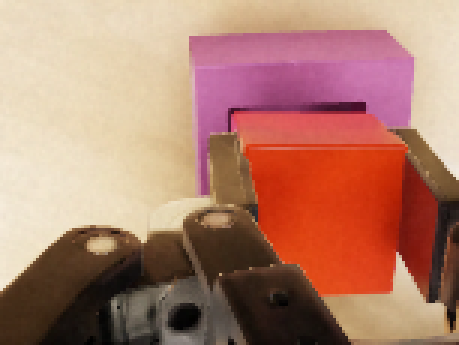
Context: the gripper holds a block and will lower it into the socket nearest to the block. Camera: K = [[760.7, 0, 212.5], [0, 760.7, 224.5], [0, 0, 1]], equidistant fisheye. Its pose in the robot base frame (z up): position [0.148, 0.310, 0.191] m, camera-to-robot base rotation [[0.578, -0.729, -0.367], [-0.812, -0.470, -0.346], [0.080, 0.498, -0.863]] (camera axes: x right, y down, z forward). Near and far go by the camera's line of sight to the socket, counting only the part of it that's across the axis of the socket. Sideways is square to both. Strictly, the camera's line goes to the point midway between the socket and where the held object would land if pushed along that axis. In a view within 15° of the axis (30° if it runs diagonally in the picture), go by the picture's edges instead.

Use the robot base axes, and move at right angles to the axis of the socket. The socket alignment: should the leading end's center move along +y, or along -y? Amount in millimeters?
2.2 mm -y
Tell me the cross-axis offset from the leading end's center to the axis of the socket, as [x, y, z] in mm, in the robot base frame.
[-1.0, -2.2, 0.0]
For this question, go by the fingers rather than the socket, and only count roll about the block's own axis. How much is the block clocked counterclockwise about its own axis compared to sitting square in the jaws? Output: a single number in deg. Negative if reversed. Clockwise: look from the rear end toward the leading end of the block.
-2
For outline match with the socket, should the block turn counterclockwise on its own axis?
Yes
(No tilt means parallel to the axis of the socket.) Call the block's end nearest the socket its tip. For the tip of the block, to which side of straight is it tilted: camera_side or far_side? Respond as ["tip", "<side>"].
["tip", "far_side"]
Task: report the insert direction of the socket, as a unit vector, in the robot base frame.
[0.00, 0.00, -1.00]
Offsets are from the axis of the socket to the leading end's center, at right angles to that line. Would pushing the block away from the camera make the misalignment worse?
No
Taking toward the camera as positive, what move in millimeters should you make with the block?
-2.4 mm
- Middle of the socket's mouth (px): [296, 168]
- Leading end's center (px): [300, 181]
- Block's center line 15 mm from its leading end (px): [312, 203]
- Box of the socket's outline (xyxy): [226, 101, 366, 232]
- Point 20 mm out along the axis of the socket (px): [312, 207]
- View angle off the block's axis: 21°
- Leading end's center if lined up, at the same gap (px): [305, 188]
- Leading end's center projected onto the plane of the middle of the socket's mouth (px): [292, 160]
